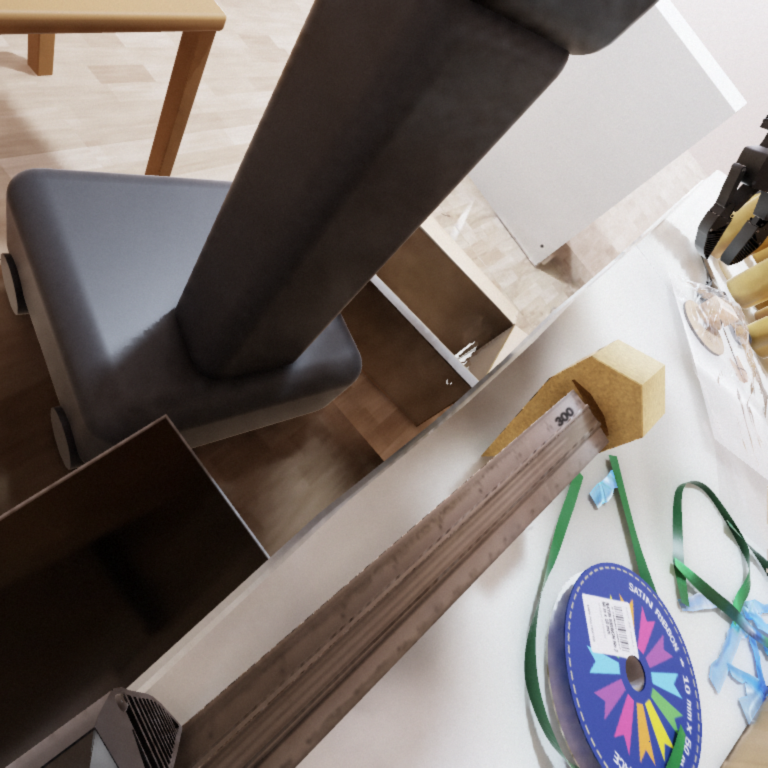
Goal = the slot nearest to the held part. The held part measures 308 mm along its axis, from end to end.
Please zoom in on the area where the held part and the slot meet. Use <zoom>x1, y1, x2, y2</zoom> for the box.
<zoom>430, 290, 670, 530</zoom>
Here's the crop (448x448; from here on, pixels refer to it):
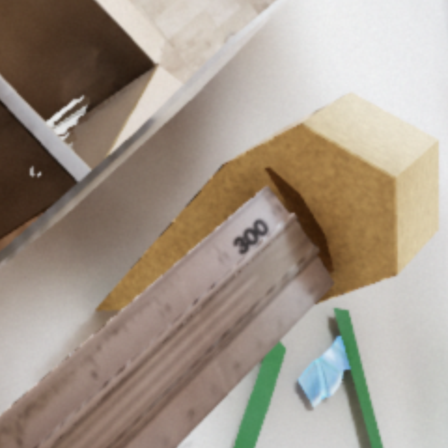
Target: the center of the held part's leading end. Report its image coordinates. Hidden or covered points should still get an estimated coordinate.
(303, 233)
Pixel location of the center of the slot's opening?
(304, 217)
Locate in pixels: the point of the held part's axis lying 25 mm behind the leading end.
(252, 281)
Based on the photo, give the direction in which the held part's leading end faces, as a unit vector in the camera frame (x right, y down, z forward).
[0.73, -0.46, 0.51]
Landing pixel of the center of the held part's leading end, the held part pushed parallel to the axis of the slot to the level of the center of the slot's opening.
(309, 227)
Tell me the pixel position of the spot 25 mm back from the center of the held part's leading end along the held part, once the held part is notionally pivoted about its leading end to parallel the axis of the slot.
(263, 266)
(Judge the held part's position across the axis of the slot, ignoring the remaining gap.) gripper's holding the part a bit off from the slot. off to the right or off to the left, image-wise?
to the right
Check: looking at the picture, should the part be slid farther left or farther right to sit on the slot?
Farther left
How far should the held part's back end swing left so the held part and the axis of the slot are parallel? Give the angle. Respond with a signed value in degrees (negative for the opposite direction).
-5.3
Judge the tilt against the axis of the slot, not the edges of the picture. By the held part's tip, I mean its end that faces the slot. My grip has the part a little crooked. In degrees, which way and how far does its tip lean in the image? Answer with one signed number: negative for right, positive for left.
-5.3°
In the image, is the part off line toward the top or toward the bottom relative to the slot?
Toward the bottom
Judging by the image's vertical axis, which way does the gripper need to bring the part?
Up
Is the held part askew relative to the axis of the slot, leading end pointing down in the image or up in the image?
Up
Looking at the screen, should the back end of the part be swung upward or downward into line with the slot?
upward
